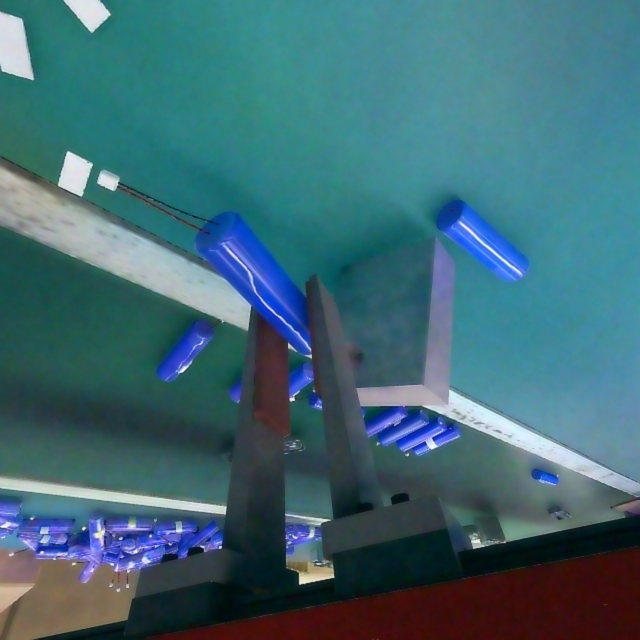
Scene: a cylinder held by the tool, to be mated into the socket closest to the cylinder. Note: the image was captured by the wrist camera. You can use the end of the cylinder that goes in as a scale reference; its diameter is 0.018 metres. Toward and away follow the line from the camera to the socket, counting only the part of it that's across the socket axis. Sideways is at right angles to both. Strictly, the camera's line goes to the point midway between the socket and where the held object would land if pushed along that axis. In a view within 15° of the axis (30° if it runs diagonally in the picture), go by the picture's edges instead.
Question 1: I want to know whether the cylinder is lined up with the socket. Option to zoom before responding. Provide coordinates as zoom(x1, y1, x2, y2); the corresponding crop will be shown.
zoom(140, 210, 420, 490)
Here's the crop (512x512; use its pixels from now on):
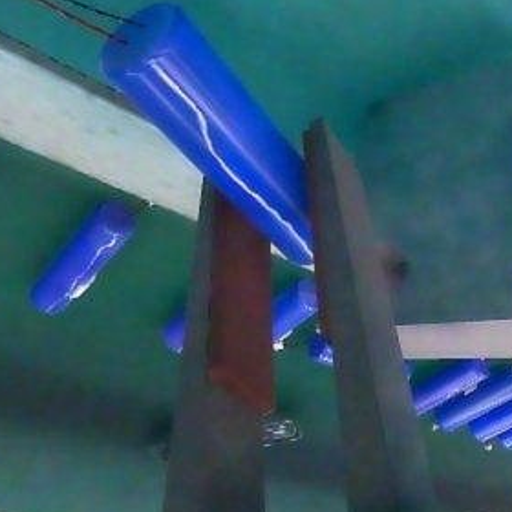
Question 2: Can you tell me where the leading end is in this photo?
[316, 235]
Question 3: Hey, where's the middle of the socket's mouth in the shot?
[376, 273]
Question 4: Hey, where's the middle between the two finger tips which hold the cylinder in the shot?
[283, 174]
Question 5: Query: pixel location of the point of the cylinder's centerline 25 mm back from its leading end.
[262, 175]
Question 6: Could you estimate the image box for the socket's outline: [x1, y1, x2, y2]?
[347, 240, 407, 307]
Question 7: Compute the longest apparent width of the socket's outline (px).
73
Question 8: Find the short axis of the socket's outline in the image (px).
51
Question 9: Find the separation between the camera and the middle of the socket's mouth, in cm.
18.4 cm
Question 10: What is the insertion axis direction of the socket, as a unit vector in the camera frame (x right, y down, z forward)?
[0.63, 0.47, 0.61]
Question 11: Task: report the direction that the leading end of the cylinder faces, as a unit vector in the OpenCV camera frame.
[0.46, 0.56, 0.69]
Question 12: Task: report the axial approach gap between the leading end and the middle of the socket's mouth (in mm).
26.7
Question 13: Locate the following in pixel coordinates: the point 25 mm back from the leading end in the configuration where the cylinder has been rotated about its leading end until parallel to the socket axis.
[243, 185]
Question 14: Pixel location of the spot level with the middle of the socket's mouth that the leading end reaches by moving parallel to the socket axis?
[380, 279]
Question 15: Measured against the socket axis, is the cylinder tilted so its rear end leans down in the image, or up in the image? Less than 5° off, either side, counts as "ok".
up
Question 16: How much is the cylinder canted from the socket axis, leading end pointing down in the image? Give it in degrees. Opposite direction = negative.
10
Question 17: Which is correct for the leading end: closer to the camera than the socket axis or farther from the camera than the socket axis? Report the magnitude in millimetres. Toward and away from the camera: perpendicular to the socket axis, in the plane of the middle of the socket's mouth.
2.5 mm closer
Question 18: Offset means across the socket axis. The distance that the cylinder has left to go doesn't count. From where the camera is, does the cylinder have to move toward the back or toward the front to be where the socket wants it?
back
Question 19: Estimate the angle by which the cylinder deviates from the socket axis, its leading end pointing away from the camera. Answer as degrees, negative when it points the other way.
7
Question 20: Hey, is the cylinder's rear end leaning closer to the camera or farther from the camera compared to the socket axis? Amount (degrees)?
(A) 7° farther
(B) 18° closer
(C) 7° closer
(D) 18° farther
C
